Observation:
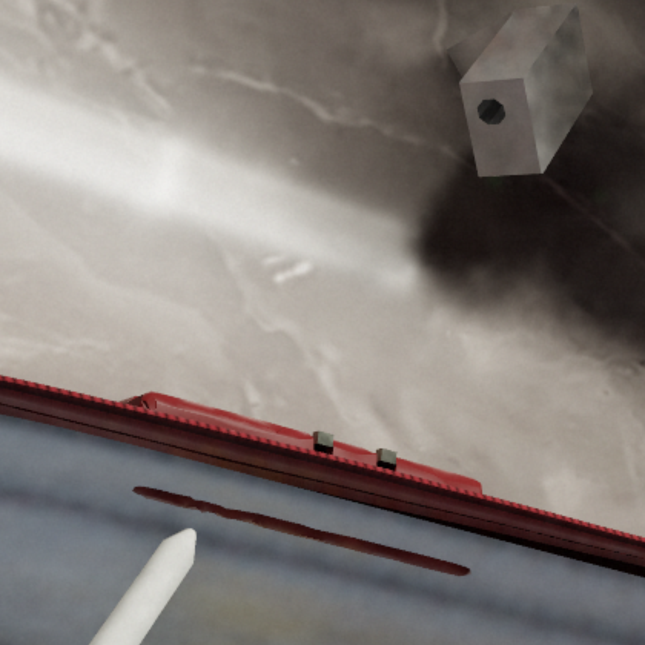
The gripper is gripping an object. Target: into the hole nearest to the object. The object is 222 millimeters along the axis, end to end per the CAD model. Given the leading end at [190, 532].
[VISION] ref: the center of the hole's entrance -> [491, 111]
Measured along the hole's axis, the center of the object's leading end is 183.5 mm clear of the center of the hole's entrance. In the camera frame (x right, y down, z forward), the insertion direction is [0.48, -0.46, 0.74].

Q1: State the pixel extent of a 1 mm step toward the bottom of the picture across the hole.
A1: 3.6
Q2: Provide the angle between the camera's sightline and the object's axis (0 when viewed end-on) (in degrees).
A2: 35°
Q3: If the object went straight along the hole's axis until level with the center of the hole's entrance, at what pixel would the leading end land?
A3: [506, 93]
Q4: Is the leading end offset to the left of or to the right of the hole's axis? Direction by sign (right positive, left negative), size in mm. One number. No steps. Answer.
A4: 3.0
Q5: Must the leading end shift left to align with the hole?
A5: yes
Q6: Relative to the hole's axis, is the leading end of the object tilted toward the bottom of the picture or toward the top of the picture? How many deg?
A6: down, 10°
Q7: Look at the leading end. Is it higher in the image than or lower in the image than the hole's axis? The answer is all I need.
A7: higher
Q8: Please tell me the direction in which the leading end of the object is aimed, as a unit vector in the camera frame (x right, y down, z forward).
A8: [0.40, -0.34, 0.85]
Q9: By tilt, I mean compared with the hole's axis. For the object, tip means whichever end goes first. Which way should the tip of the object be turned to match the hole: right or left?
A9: Right
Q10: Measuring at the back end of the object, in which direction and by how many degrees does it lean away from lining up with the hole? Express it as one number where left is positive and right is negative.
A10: -5°
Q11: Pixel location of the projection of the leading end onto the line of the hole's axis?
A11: [173, 553]
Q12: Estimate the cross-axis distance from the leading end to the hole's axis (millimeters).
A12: 6.4 mm
